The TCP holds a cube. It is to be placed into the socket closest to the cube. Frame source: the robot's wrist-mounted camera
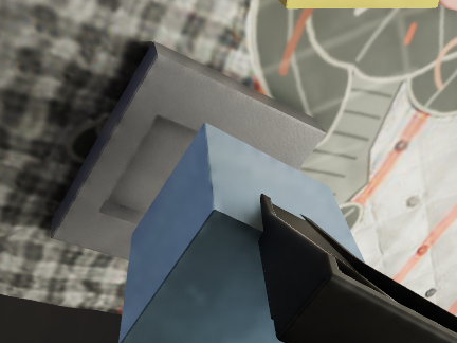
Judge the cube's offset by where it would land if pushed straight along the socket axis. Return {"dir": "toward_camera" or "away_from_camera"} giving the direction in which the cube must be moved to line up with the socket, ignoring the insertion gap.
{"dir": "away_from_camera"}

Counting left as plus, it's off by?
-18 mm

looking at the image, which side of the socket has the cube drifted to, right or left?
right

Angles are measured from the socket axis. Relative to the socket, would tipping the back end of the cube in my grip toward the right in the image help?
Yes

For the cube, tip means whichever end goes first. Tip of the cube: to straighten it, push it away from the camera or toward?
Toward

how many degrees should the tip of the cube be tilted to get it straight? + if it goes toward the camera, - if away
+7.1°
